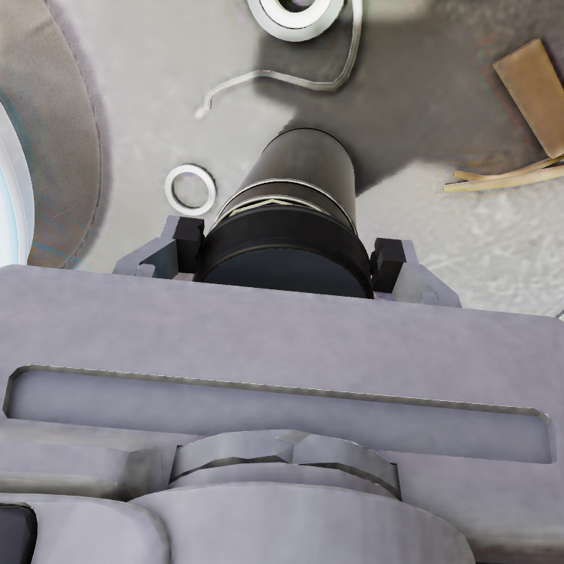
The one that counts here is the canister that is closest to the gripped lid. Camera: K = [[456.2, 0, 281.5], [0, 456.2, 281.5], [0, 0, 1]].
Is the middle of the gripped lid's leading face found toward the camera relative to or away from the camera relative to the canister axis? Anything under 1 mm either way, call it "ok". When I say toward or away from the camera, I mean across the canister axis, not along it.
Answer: Toward
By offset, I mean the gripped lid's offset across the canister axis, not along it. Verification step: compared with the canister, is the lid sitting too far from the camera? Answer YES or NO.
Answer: NO
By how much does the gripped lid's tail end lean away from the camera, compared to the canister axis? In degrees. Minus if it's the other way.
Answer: 13
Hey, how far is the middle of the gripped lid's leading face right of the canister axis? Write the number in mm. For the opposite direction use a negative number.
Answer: 2.7
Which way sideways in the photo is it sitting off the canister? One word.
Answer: right
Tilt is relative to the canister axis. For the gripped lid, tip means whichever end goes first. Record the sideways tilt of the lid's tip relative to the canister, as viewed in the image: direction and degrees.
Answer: Left, 9°
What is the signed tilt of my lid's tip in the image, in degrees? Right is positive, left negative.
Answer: -9°
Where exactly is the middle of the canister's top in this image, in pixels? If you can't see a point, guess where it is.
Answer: (278, 272)
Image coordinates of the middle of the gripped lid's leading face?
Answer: (282, 277)
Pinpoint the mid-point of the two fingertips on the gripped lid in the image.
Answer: (289, 238)
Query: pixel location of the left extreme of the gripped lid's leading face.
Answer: (194, 262)
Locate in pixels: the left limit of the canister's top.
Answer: (201, 249)
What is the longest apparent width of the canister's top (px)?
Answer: 159 px
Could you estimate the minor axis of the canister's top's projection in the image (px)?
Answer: 139 px
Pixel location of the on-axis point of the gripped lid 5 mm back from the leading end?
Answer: (282, 284)
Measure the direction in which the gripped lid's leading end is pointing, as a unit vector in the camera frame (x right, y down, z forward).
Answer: [0.02, -0.69, 0.73]
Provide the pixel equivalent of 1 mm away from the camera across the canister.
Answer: 1.7
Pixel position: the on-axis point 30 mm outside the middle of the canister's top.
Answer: (268, 302)
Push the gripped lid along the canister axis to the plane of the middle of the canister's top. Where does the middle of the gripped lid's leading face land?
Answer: (285, 265)
